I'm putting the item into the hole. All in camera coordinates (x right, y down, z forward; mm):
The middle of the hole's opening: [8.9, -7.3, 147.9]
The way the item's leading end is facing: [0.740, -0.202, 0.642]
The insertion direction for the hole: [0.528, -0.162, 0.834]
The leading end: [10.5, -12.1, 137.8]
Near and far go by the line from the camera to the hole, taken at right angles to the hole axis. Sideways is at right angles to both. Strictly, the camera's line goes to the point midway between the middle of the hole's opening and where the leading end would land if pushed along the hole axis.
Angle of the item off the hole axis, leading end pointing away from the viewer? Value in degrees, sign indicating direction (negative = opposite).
-17
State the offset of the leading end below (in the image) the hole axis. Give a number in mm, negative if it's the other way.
-4.8
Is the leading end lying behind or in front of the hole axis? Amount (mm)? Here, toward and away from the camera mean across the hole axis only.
7.6 mm in front
